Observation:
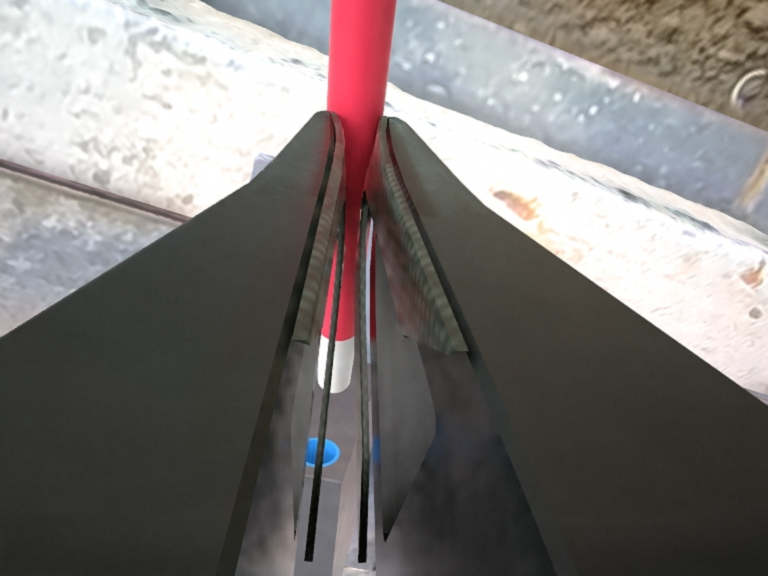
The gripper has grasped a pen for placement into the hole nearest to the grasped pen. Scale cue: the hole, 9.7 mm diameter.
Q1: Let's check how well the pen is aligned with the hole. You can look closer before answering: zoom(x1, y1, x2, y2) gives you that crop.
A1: zoom(240, 260, 500, 520)
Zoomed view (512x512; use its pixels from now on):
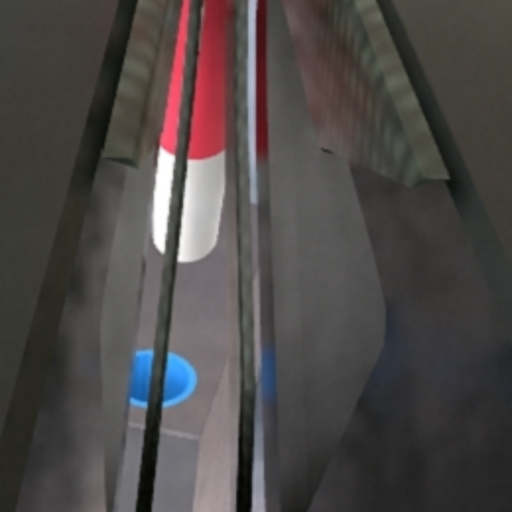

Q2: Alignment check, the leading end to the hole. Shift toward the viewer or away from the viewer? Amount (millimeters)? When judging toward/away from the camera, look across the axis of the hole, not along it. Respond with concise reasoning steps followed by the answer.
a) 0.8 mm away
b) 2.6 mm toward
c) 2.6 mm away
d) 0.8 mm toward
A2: Leading end at [184, 240], hole at [152, 377]
Gap along the axis ≈ 23.4 mm
Pushed straight in, it lands at [171, 392]
Its miss has a component of 13.2 px toward the viewer
Scale that way ≈ 5.02 px/mm
Offset = 13.2 / 5.02 = 2.6 mm
Answer: c

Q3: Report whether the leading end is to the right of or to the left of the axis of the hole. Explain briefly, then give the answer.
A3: Leading end at [184, 240], hole at [152, 377]
Gap along the axis ≈ 23.4 mm
Pushed straight in, it lands at [171, 392]
Its miss has a component of 19.5 px to the right
Scale that way ≈ 7.58 px/mm
Offset = 19.5 / 7.58 = 2.6 mm
Answer: right

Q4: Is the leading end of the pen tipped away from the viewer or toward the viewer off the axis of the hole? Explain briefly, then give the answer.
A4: If it were straight, the pen would be seen about 58° from end-on
It's seen about 37° from end-on
Its back end leans 58 - 37 = 21° toward the viewer, so its leading end points away from the viewer
Answer: away

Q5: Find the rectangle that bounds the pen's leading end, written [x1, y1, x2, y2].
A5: [152, 214, 216, 266]

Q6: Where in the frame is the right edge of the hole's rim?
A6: [189, 379]

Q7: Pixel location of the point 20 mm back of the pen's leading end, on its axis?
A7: [193, 130]

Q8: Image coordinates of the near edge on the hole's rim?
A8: [150, 402]

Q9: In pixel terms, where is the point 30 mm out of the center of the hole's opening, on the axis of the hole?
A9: [168, 180]

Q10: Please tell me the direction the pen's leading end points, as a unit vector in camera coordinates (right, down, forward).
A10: [-0.11, 0.72, 0.68]

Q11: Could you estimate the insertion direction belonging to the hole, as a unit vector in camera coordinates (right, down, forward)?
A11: [-0.11, 0.92, 0.38]

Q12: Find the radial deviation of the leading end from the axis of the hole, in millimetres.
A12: 3.7 mm

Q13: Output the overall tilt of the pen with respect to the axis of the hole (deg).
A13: 21°
